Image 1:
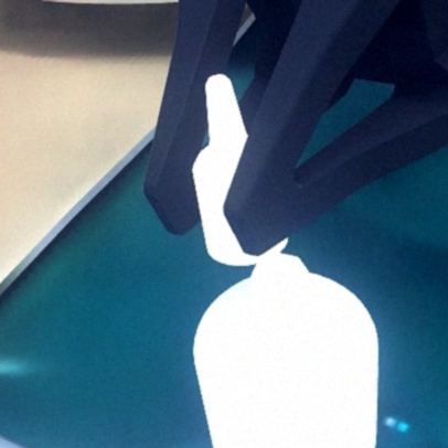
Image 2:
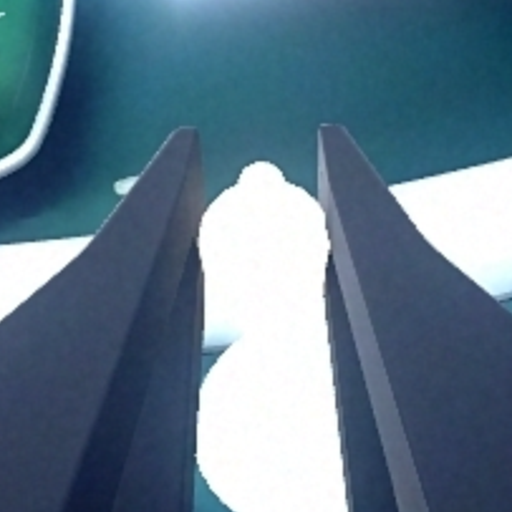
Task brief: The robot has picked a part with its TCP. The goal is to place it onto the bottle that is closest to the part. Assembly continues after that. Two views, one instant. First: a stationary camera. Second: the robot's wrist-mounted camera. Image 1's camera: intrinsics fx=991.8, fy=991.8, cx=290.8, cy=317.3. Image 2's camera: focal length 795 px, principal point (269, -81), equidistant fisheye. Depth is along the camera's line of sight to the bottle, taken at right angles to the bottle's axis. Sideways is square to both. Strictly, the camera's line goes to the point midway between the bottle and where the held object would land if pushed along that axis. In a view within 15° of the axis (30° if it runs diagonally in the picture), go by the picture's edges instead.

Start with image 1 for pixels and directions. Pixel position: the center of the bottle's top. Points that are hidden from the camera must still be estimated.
(279, 274)
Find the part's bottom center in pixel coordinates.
(247, 241)
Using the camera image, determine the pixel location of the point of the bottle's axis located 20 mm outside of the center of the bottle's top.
(275, 212)
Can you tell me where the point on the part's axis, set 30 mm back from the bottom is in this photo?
(224, 110)
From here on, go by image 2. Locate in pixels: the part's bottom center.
(266, 279)
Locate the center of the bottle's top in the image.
(281, 374)
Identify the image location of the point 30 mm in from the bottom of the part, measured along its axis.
(255, 198)
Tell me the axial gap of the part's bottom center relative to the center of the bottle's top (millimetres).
18 mm
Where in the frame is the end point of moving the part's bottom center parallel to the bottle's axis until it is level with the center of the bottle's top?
(291, 327)
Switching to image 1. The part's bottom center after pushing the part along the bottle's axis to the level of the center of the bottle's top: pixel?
(253, 296)
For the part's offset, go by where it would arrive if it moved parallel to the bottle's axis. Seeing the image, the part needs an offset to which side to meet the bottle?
The right
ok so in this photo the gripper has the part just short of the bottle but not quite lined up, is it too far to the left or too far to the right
too far to the left
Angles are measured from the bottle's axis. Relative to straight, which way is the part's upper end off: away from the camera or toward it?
Its upper end is off away from the camera.
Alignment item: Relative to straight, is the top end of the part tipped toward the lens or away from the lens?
The top end is tipped 14° away from the lens.
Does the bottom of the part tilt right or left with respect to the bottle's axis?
right
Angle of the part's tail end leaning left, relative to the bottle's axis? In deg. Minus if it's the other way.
3
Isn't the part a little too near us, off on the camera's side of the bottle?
Yes
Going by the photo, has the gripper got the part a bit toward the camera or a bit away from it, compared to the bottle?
A bit toward the camera, 6 mm.
